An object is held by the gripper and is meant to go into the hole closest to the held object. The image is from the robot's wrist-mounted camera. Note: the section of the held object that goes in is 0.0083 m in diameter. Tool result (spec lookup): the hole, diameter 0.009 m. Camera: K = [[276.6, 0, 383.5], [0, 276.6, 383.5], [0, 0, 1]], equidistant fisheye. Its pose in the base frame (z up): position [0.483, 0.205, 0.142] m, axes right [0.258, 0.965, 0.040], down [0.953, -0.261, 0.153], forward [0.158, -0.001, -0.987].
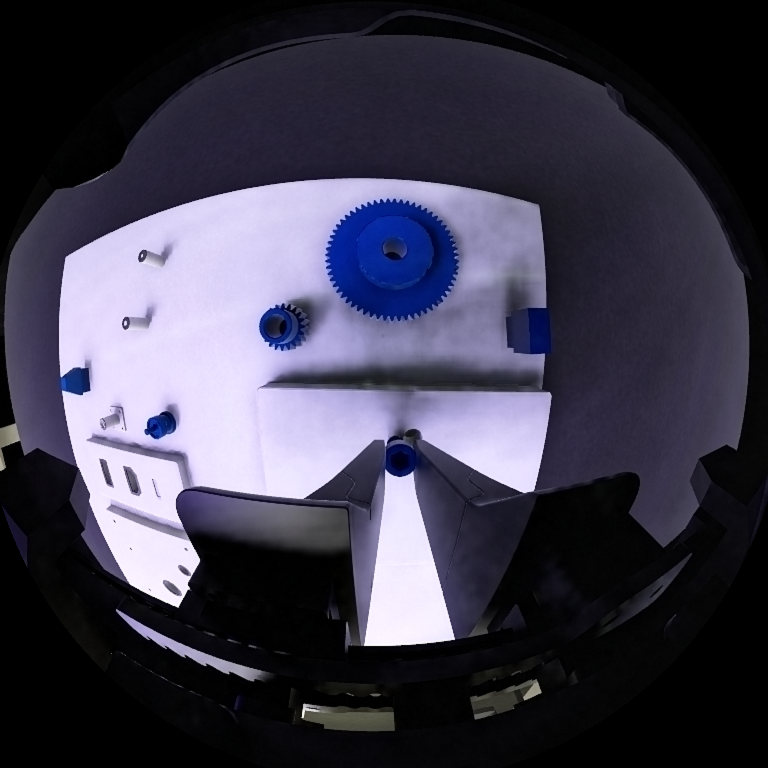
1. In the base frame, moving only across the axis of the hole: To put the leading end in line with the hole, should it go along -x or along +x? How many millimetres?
0.0 mm

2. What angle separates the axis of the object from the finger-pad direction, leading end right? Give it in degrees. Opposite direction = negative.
+1.3

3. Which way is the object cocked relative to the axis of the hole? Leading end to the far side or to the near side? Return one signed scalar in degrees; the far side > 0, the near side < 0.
+8.8

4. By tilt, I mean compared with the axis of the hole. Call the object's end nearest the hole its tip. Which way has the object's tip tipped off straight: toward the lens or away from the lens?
Away from the lens, by 8.8°.

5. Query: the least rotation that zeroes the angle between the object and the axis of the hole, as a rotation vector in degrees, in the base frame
[1, 9, 0]

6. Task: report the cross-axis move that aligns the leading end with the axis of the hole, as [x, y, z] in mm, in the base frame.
[0.0, 8.6, 0.0]

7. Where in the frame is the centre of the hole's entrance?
(413, 438)

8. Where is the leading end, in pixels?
(395, 444)

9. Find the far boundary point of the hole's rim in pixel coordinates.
(415, 446)

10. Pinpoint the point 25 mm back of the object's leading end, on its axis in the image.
(399, 458)

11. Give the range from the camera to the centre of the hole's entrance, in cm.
13.1 cm

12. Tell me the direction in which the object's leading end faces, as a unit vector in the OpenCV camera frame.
[-0.01, 0.00, 1.00]

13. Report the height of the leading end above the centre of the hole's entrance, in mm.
1.7 mm

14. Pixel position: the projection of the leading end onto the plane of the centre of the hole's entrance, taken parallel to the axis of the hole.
(395, 442)
